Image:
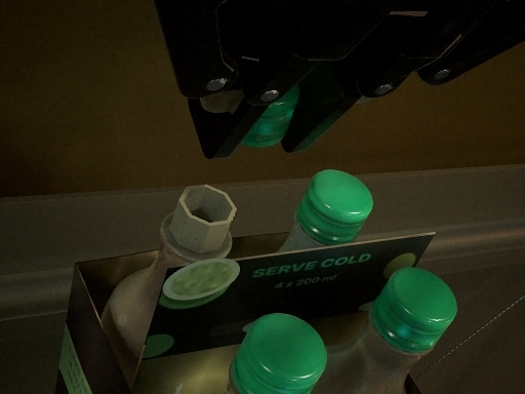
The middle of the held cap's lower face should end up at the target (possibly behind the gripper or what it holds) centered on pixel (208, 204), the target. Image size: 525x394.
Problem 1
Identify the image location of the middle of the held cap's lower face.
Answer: (247, 121)
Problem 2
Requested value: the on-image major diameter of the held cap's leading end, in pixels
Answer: 80
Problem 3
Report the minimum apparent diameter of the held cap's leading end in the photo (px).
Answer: 47
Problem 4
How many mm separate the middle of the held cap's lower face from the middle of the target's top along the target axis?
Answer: 35.4 mm
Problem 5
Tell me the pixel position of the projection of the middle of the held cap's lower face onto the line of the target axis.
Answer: (238, 124)
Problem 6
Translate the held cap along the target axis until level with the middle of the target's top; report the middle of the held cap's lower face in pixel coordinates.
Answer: (216, 200)
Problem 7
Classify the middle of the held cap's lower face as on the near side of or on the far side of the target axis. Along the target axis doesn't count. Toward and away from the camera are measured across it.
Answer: far side
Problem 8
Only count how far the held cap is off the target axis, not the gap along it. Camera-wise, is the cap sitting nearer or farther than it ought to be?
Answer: farther
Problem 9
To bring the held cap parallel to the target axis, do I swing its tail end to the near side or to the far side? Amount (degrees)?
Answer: 1° to the far side
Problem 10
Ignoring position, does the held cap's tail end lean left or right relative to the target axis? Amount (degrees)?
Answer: 2° left
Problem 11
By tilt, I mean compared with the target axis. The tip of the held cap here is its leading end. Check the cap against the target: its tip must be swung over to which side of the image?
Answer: Left
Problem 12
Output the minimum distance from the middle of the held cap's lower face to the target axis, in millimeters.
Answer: 4.1
